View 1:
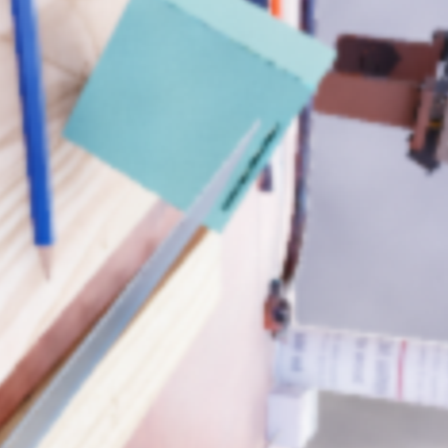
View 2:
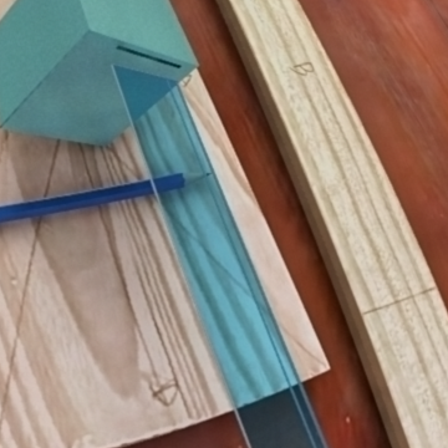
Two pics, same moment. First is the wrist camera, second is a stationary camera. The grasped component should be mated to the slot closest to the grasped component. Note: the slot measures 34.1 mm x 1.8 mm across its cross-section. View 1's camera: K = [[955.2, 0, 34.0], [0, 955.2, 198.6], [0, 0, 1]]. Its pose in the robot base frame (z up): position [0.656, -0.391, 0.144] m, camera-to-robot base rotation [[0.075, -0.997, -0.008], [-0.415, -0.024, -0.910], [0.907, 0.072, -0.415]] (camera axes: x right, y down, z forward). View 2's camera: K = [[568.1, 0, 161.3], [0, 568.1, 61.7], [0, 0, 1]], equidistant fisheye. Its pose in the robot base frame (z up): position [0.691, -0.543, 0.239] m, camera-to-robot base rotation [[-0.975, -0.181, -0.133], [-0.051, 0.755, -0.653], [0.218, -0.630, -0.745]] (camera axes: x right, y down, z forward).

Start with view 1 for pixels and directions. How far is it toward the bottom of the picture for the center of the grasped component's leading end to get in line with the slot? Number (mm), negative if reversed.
2.2
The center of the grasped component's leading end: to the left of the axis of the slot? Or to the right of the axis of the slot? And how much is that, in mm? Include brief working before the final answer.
Leading end at (234, 164), slot at (249, 169)
Gap along the axis ≈ 3.8 mm
Pushed straight in, it lands at (237, 160)
Its miss has a component of 12.9 px to the left
Scale that way ≈ 3.29 px/mm
Offset = 12.9 / 3.29 = 3.9 mm
Answer: 3.9 mm left
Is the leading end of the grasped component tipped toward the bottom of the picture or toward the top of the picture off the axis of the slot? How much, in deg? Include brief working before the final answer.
Leading end at (234, 164)
50 mm back along its center line: (188, 225)
If it were straight, that would be at (188, 227)
The difference has a component of 1.7 px toward the top of the picture
At about 3.53 px/mm, that's 1.7 / 3.53 = 0.5 mm
Its rear end leans asin(0.5 / 50) = 1° that way, so its leading end points toward the bottom of the picture
Answer: 1 degree down
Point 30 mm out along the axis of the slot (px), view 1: (225, 204)
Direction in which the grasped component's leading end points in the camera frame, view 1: [0.41, -0.34, 0.84]
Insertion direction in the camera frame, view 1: [0.41, -0.35, 0.84]
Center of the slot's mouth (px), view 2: (150, 57)
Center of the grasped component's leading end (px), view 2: (145, 72)
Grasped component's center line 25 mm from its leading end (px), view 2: (166, 128)
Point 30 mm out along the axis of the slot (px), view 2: (177, 124)
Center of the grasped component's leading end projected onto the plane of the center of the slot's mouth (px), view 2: (142, 64)
